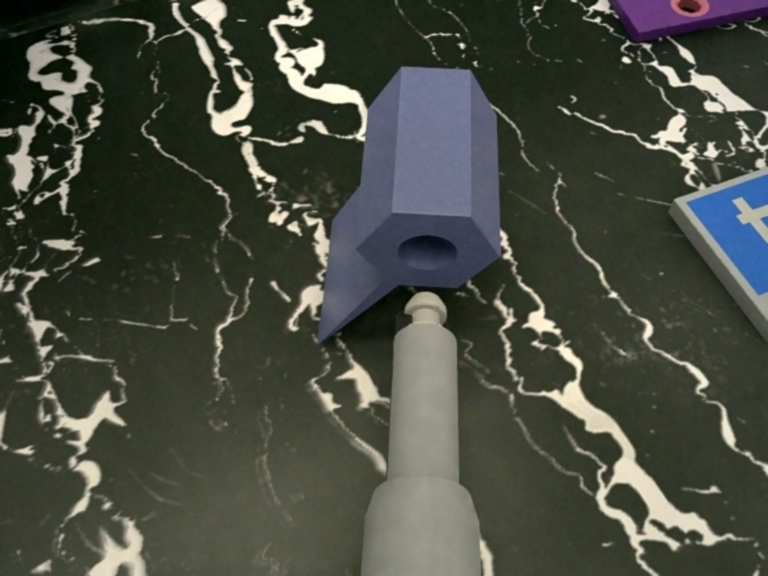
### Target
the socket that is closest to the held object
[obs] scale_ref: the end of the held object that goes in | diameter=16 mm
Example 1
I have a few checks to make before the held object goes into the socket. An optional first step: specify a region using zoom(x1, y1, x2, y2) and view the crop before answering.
zoom(230, 176, 630, 576)
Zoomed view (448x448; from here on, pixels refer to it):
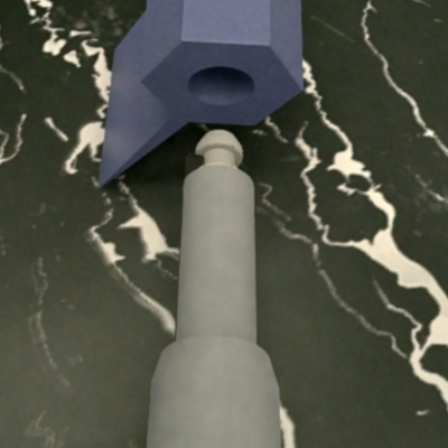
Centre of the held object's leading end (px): (219, 140)
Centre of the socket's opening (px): (221, 86)
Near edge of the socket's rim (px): (221, 66)
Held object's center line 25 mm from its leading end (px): (217, 226)
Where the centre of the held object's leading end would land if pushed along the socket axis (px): (220, 86)
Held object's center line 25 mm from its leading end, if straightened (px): (216, 236)
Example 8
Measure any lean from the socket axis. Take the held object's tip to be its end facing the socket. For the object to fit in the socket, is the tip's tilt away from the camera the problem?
Yes
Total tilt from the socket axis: 10.1°
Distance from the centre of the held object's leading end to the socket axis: 0.2 mm
